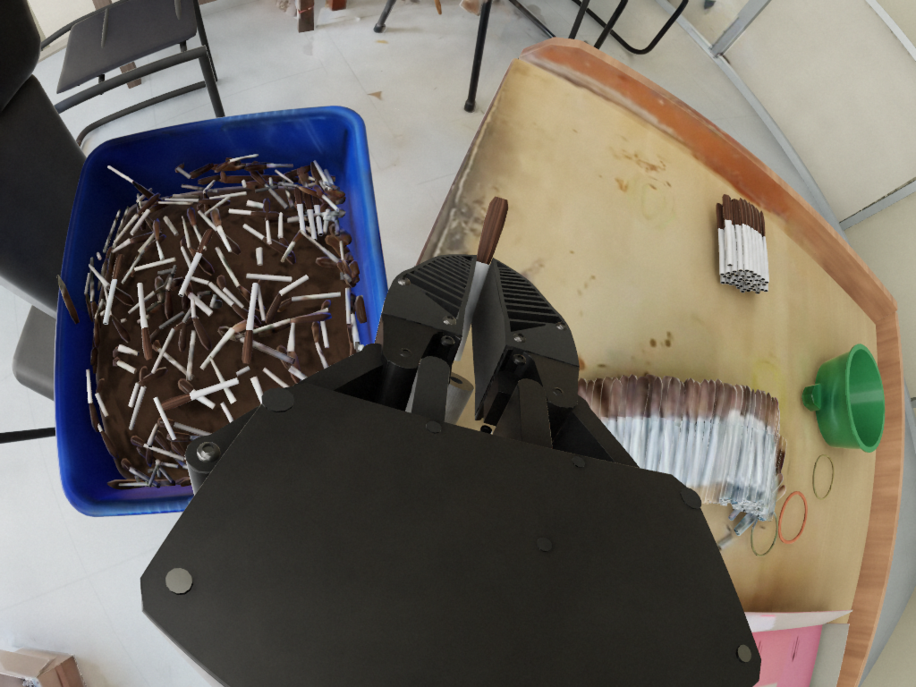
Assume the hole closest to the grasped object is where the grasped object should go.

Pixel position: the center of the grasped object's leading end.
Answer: (455, 359)
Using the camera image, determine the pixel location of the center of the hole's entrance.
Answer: (456, 380)
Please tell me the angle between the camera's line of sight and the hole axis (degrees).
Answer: 72
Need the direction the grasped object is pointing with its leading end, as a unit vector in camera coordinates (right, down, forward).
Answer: [-0.26, 0.93, 0.24]
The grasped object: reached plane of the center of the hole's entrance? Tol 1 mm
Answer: no
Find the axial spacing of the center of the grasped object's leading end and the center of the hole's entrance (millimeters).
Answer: 9
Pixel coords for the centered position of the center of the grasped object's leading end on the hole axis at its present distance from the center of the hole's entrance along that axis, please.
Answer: (465, 361)
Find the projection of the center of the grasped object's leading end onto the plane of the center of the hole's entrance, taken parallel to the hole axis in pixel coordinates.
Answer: (445, 378)
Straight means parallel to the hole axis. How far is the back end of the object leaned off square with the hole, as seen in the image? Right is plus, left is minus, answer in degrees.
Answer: -10°
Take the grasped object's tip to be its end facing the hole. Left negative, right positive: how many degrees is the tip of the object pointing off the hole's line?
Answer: 10°
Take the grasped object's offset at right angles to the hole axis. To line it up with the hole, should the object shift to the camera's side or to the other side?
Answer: the other side
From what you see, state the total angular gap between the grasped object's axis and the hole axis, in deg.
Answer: 10
